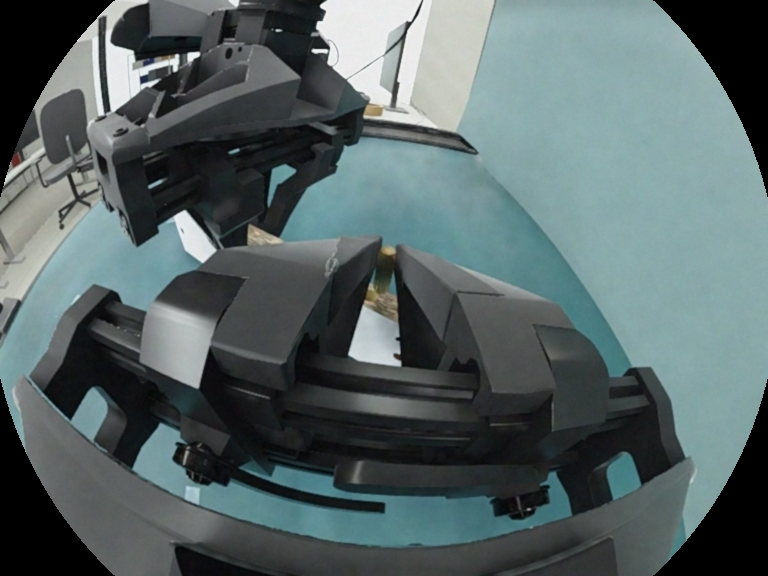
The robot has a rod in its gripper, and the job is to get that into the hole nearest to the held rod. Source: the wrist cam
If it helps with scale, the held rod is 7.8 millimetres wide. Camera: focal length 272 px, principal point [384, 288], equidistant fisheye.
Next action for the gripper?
Move the rod 4.6 mm left and 1.7 mm away from the camera. Then guide it straight in.
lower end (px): [380, 290]
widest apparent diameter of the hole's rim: 16 px
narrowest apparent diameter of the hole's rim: 12 px
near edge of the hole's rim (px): [368, 301]
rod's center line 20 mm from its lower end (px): [386, 258]
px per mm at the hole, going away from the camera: 1.5
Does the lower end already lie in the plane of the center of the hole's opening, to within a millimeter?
no
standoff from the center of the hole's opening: 6.9 mm
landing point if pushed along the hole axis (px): [378, 299]
